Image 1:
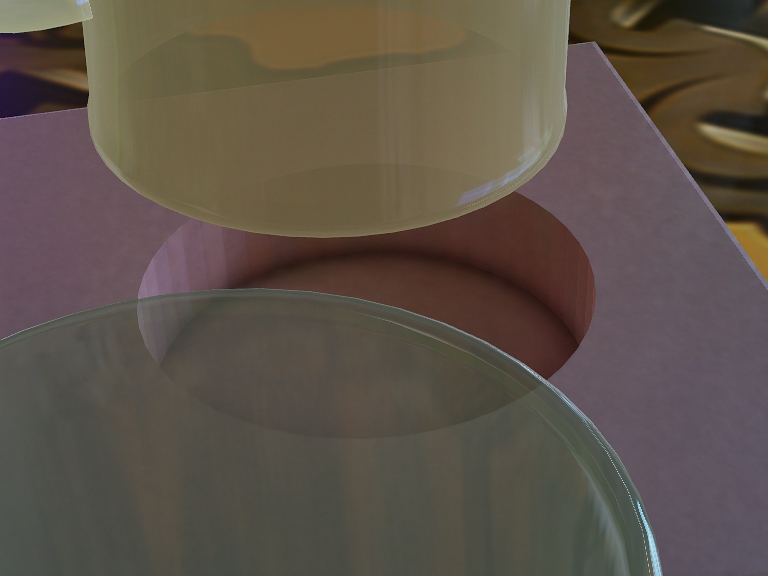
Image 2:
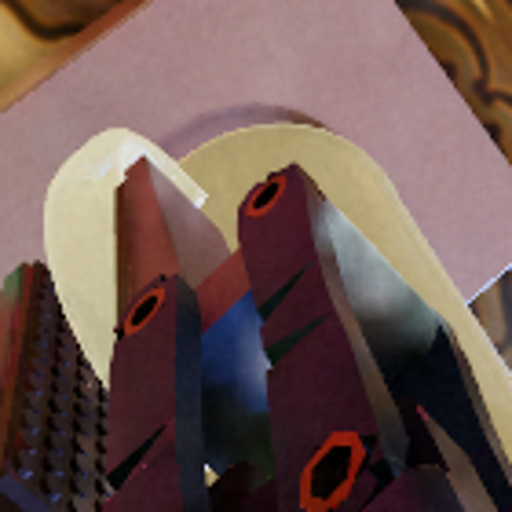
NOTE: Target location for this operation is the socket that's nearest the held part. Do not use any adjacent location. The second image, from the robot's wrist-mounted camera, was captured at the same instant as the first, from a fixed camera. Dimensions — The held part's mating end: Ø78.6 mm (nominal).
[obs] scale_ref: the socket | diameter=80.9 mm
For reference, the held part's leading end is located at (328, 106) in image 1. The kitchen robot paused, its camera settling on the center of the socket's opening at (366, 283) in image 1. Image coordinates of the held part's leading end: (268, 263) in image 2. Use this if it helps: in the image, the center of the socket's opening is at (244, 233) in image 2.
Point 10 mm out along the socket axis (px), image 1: (363, 237)
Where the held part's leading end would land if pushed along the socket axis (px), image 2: (252, 212)
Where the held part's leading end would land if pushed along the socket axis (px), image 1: (339, 269)
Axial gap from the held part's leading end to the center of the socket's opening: 33.5 mm
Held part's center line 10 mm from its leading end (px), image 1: (327, 52)
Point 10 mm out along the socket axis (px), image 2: (249, 248)
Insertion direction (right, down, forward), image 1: [0.03, 0.80, 0.60]
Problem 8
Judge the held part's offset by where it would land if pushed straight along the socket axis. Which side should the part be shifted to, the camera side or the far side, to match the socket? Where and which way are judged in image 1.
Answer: The camera side, 4.9 mm.
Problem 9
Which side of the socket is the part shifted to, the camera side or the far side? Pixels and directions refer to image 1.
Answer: The far side, 4.9 mm.
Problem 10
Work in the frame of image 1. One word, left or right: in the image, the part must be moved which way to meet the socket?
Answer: right
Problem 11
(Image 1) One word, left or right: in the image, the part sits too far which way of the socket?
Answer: left
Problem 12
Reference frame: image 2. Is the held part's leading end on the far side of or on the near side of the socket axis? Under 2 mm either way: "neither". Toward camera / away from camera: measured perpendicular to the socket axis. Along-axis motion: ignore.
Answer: Near side
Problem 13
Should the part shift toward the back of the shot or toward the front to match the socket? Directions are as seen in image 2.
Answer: Toward the back
